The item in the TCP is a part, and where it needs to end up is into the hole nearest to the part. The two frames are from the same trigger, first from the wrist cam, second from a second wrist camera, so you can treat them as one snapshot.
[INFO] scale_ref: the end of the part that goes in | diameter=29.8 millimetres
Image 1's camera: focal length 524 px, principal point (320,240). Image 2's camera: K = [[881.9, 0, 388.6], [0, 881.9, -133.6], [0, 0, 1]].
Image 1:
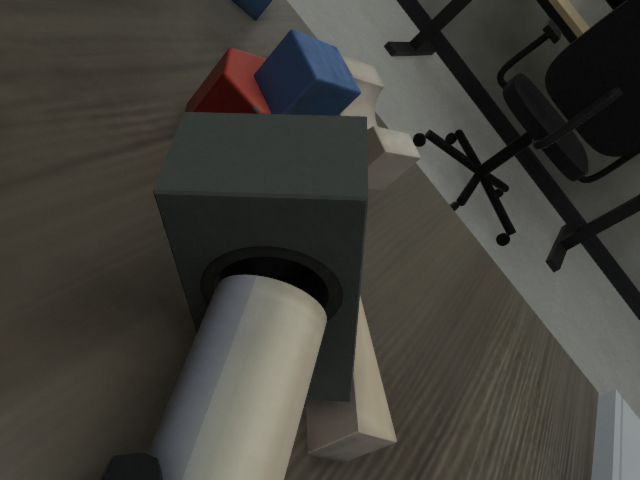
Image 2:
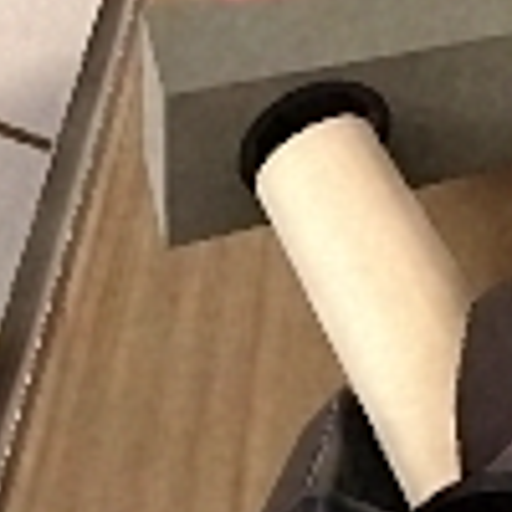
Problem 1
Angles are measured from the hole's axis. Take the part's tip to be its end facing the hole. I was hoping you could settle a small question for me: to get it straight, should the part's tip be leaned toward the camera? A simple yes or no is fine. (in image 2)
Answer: No

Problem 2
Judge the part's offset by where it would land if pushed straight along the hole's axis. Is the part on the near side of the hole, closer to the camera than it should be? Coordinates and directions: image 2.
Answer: Yes

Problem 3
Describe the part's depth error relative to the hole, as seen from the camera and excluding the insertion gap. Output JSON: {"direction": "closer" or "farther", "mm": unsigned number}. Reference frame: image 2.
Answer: {"direction": "closer", "mm": 1.7}

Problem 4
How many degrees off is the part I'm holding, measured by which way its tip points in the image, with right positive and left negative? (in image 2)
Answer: -5°

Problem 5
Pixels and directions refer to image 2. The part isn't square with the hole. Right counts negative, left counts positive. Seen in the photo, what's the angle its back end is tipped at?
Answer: -5°

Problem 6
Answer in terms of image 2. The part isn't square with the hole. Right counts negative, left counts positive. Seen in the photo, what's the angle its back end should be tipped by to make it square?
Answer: 5°

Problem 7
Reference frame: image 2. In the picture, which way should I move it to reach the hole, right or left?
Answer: right

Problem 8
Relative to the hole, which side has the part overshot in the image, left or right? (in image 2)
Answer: Left

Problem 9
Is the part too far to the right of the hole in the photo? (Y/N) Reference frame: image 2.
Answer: N
